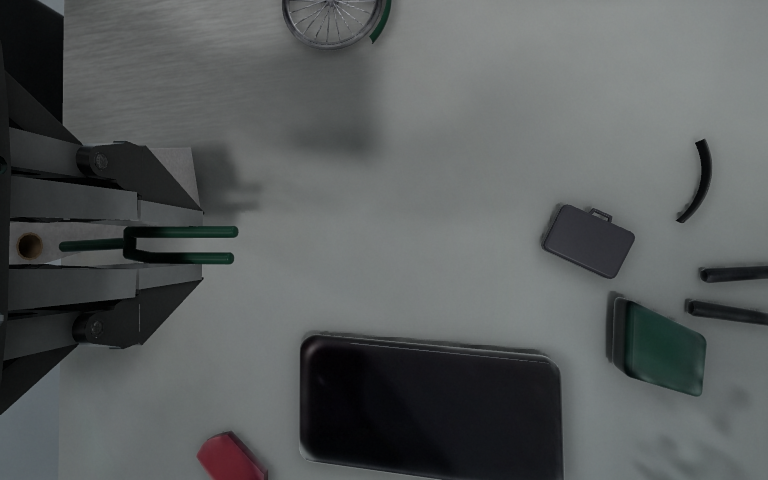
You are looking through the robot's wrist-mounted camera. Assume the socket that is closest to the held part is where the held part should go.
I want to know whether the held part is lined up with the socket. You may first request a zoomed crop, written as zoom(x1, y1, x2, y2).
zoom(0, 160, 160, 320)
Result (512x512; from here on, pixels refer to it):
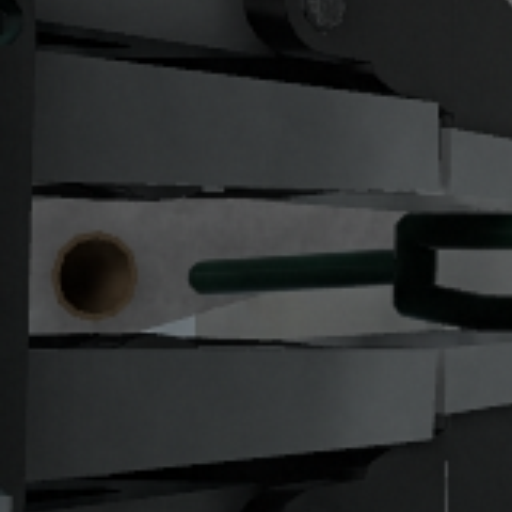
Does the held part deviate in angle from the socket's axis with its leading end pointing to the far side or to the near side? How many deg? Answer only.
Far side, 1°
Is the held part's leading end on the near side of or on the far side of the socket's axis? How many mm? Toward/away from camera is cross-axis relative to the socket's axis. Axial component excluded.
Far side, 1.6 mm
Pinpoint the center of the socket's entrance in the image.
(96, 276)
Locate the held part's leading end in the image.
(199, 277)
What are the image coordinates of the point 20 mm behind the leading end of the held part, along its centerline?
(339, 276)
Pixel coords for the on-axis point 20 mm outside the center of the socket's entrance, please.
(236, 274)
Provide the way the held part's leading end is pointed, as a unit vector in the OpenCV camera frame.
[-0.99, 0.01, 0.16]
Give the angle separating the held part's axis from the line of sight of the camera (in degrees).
42°
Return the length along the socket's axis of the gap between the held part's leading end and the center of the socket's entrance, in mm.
13.1 mm
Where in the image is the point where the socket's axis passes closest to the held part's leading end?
(187, 275)
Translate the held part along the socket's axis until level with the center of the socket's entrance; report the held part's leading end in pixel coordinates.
(108, 278)
